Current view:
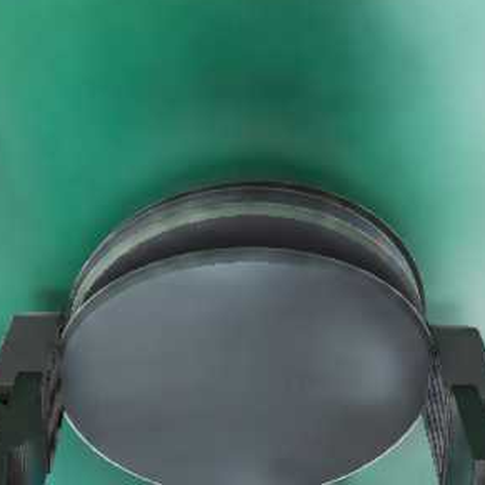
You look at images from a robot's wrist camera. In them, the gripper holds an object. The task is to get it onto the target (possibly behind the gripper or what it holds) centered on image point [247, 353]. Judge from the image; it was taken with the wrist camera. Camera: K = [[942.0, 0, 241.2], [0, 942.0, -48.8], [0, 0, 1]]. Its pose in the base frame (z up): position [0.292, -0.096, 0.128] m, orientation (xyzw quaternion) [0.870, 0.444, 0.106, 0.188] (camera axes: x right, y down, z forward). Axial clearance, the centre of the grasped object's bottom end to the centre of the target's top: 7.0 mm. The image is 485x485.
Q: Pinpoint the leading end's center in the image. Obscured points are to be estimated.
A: (245, 374)
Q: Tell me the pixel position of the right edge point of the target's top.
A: (429, 347)
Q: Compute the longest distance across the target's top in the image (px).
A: 361 px
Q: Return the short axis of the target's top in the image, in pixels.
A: 262 px
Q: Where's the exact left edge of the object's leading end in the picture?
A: (56, 379)
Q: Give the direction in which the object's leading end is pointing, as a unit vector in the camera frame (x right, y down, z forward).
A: [-0.02, -0.51, 0.86]
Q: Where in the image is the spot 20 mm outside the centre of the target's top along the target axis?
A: (250, 455)
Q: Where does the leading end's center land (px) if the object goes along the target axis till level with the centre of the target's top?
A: (244, 341)
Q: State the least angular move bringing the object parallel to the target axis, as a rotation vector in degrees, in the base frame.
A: [-3, -5, 0]
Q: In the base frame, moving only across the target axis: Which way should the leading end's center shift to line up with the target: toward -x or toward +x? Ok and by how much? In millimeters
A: +x, 2.6 mm
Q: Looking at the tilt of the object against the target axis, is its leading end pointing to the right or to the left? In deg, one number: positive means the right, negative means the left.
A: 0
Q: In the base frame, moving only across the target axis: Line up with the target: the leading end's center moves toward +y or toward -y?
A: -y
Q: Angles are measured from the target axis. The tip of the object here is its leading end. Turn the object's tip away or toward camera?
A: away
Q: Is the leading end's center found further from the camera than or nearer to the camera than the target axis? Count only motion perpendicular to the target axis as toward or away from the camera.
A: nearer
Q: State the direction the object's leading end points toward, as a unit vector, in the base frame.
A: [-0.08, 0.06, -0.99]
